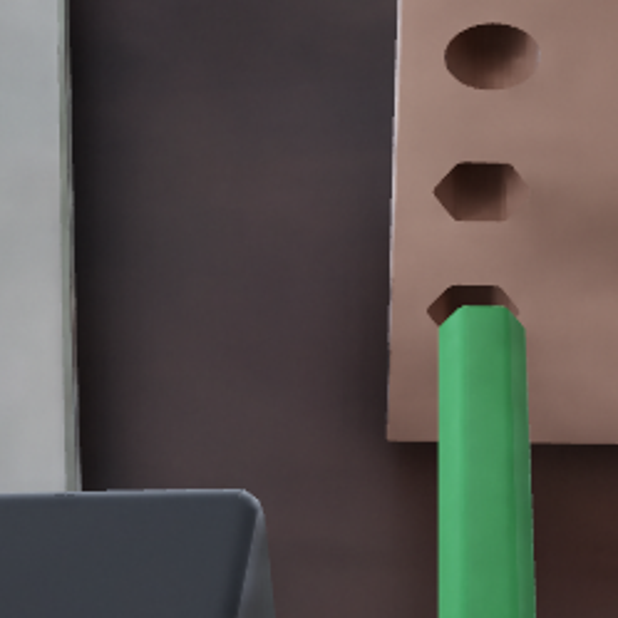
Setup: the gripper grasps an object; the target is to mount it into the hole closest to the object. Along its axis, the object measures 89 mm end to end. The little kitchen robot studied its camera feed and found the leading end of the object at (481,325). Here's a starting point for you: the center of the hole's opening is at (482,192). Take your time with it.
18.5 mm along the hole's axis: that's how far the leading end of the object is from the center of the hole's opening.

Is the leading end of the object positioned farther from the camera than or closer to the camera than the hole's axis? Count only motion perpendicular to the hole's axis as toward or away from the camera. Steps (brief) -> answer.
Leading end at (481,325), hole at (482,192)
Gap along the axis ≈ 18.5 mm
Pushed straight in, it lands at (479,168)
Its miss has a component of 23.7 px closer to the camera
Scale that way ≈ 6.79 px/mm
Offset = 23.7 / 6.79 = 3.5 mm
So: closer
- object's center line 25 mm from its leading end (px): (486,582)
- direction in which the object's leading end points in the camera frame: [-0.02, -0.69, 0.72]
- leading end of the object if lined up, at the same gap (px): (485,349)
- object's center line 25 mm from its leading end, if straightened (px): (486,578)
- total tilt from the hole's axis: 1°
